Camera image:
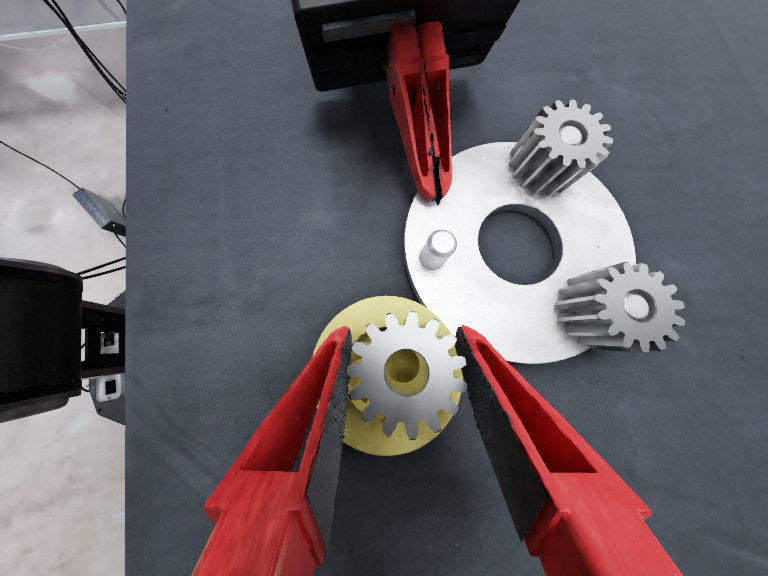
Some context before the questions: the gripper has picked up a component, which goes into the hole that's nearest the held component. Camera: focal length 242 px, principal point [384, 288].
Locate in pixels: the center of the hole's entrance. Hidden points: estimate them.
[387, 371]

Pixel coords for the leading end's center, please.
[402, 364]

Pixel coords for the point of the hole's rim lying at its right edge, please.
[431, 371]

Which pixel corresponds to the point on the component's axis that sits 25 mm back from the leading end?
[406, 371]

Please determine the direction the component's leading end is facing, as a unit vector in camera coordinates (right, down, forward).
[0.02, 0.21, 0.98]

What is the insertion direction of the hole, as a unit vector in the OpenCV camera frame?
[-0.02, 0.18, 0.98]

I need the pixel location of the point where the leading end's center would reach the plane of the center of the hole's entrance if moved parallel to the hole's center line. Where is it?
[400, 362]

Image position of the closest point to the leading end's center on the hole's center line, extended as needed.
[387, 374]

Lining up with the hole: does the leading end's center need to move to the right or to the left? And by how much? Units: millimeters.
left, 7 mm

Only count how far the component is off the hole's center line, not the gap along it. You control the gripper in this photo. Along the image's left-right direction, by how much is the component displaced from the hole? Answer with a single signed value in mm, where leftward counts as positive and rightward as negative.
-7 mm

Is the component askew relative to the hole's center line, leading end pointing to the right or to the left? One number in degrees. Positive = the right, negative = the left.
+3

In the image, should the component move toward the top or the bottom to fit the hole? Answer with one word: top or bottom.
bottom

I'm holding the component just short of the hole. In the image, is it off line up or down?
up

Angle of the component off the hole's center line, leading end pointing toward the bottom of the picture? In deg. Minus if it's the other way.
+2
